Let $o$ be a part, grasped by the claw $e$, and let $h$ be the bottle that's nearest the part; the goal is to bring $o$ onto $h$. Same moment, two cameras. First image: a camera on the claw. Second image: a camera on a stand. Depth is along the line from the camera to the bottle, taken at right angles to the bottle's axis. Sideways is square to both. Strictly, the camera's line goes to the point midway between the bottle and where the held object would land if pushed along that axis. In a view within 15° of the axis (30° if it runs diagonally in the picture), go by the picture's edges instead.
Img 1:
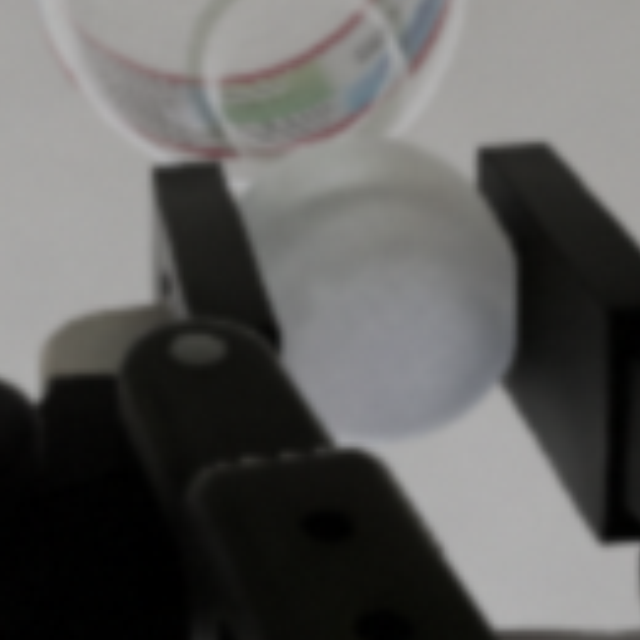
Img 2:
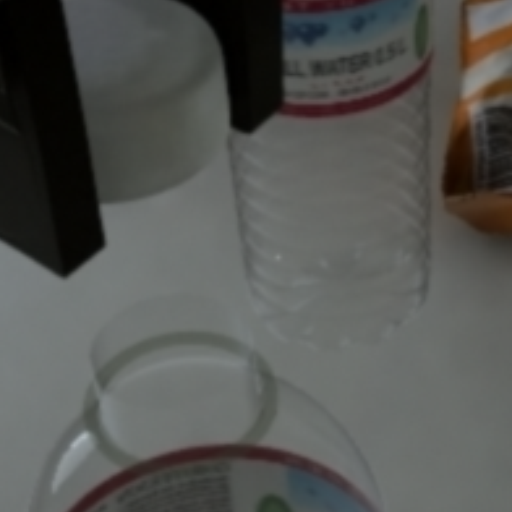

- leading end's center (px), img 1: (355, 268)
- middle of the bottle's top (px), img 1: (314, 96)
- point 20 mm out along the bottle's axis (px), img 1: (350, 165)
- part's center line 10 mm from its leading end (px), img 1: (377, 313)
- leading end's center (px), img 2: (113, 130)
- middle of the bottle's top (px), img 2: (170, 349)
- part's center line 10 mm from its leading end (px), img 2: (102, 60)
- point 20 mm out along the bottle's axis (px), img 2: (149, 237)
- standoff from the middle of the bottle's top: 32.9 mm
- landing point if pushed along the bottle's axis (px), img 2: (153, 324)
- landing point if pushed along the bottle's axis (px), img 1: (296, 139)
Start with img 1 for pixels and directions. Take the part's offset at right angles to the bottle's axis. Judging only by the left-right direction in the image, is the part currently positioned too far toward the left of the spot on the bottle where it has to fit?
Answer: Yes
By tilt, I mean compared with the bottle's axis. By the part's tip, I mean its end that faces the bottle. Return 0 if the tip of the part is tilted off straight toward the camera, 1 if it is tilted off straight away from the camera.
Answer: 1
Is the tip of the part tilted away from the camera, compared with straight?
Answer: Yes
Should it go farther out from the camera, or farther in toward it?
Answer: Farther in toward the camera, 4.0 mm.
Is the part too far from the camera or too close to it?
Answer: Too far from the camera, by 4.0 mm.
